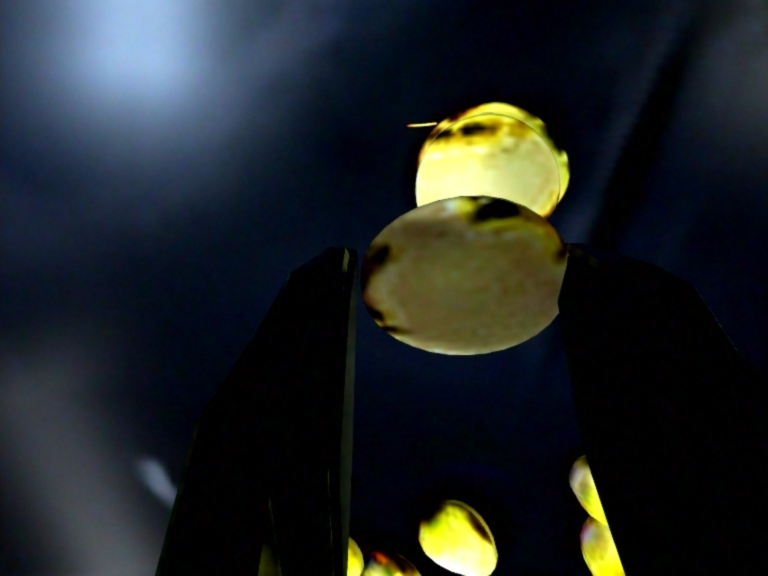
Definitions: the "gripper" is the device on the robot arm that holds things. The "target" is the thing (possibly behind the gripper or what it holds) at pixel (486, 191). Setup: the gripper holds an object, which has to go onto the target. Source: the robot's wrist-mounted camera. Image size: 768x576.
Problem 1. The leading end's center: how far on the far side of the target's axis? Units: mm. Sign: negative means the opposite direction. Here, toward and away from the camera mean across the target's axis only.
-5.7
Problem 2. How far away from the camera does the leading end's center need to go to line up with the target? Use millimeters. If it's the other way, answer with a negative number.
5.7
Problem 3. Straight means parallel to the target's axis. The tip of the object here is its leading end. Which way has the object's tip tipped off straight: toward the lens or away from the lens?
Toward the lens, by 11.8°.
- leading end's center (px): (466, 276)
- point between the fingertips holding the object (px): (461, 256)
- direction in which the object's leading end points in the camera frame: [0.09, -0.65, 0.75]
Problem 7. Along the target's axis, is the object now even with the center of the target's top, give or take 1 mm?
no
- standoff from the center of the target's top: 53.0 mm
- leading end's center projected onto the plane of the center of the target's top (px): (462, 170)
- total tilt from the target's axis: 11.9°
